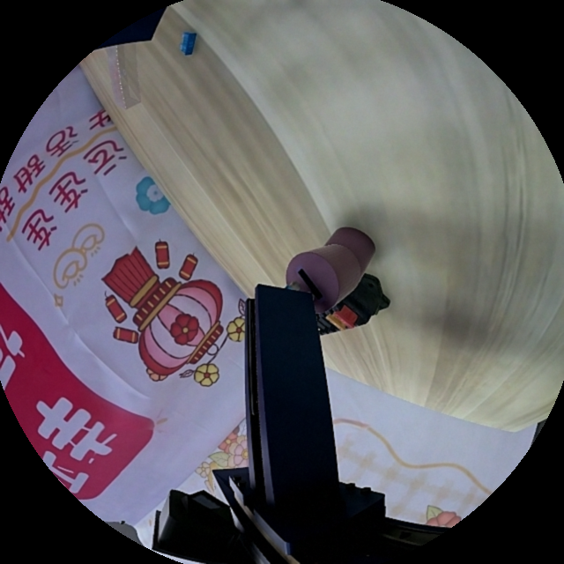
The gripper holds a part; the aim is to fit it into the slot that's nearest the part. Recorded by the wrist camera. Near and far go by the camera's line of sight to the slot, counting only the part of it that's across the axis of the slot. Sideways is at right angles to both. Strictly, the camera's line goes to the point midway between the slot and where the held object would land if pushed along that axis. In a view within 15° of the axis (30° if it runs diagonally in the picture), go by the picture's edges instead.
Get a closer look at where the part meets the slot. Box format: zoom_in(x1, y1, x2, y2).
zoom_in(250, 240, 350, 340)
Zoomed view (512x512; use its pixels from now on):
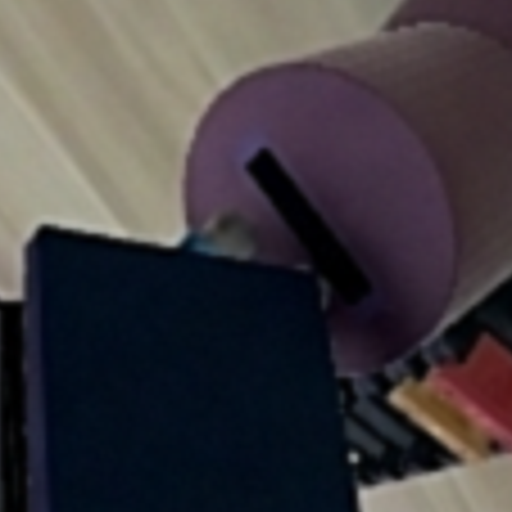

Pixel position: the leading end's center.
[279, 246]

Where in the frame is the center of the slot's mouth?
[307, 226]

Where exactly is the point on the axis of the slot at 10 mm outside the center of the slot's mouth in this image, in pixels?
[249, 256]

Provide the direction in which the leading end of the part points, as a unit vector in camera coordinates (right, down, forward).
[0.46, -0.61, 0.65]

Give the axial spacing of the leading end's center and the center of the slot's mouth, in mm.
2.4

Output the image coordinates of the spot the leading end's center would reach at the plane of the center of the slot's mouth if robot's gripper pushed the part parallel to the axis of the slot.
[293, 239]

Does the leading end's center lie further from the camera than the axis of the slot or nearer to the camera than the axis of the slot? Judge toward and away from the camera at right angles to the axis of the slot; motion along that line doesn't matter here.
Further

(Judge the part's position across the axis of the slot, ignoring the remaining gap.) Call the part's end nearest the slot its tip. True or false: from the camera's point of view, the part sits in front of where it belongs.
False

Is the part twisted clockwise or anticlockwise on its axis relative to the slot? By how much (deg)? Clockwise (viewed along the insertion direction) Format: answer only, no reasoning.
0.3° anticlockwise

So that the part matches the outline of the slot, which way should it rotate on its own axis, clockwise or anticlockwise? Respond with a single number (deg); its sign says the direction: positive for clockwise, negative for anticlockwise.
+0.3

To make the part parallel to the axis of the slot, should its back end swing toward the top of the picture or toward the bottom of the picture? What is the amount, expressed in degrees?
22.1° up
